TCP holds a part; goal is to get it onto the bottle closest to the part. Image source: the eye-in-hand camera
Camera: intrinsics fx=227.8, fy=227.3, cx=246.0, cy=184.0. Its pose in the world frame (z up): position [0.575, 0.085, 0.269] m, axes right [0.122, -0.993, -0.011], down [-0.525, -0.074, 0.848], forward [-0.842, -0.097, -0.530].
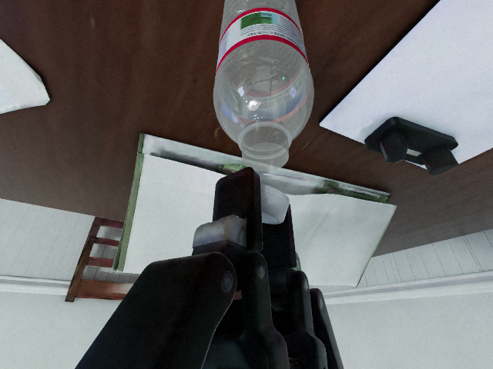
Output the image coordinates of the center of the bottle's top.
[265, 158]
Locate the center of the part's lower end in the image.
[262, 194]
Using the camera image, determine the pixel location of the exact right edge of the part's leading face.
[289, 201]
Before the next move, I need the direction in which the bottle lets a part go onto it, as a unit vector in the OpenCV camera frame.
[0.01, -0.85, 0.53]
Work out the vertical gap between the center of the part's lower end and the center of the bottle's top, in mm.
17.4 mm
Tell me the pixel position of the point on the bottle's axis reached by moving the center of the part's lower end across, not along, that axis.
[266, 186]
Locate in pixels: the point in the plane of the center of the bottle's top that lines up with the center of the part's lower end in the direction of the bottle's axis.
[261, 166]
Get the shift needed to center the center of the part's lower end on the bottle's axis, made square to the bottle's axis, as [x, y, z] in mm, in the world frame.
[7.6, -0.7, 0.0]
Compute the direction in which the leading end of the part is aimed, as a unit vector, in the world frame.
[0.21, -0.26, -0.94]
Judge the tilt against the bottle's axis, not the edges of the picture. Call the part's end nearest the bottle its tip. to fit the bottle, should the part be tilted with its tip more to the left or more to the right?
left
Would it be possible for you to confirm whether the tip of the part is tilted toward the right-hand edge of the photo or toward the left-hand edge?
It is tilted toward the right-hand edge.
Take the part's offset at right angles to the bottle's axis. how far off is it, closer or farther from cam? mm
farther, 7.3 mm
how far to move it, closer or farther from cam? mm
closer, 7.3 mm
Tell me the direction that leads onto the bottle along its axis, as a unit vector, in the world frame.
[0.00, 0.00, -1.00]
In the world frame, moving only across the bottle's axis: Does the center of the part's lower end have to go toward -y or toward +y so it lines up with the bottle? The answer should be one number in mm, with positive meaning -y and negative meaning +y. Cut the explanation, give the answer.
0.7
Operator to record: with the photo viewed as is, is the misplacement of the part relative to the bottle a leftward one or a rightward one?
Leftward
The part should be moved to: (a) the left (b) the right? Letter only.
b
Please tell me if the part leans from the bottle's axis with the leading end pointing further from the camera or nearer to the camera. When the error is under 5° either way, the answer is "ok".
Nearer
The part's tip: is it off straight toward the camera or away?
Toward, by 9°.
